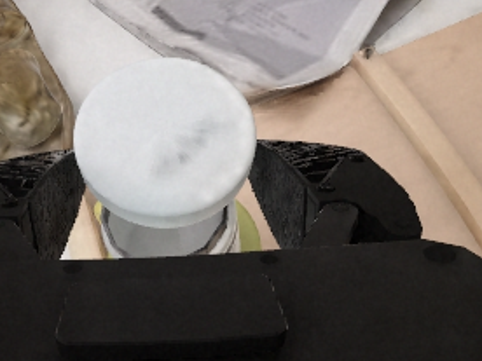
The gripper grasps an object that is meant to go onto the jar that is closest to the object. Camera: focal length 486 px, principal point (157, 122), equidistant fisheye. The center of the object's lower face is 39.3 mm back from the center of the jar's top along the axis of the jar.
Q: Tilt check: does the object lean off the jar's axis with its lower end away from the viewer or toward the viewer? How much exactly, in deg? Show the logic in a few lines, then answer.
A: Lower end at (165, 144)
10 mm back along its center line: (164, 129)
If it were straight, that would be at (159, 127)
The difference has a component of 3.2 px toward the viewer
At about 2.51 px/mm, that's 3.2 / 2.51 = 1.3 mm
Its rear end leans asin(1.3 / 10) = 7° that way, so its lower end points away from the viewer
Final answer: 7 deg away

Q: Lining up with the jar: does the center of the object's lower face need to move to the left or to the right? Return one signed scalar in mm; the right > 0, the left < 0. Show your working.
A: Lower end at (165, 144), jar at (162, 204)
Gap along the axis ≈ 39.3 mm
Pushed straight on, it lands at (182, 196)
Its miss has a component of 20.8 px to the right
Scale that way ≈ 2.47 px/mm
Offset = 20.8 / 2.47 = 8.4 mm
Final answer: -8.4

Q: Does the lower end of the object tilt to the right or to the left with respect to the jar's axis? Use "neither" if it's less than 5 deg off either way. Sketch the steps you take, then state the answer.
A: Lower end at (165, 144)
10 mm back along its center line: (164, 129)
If it were straight, that would be at (159, 127)
The difference has a component of 3.7 px to the right
At about 3.13 px/mm, that's 3.7 / 3.13 = 1.2 mm
Its rear end leans asin(1.2 / 10) = 7° that way, so its lower end points to the left
Final answer: Left

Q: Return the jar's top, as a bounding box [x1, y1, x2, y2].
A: [100, 150, 227, 265]

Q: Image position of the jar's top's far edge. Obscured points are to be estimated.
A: (145, 153)

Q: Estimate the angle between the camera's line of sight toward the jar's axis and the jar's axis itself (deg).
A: 28

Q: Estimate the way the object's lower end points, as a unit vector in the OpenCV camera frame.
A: [0.04, 0.51, 0.86]

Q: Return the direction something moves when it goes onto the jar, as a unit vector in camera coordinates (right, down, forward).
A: [0.19, 0.58, 0.79]
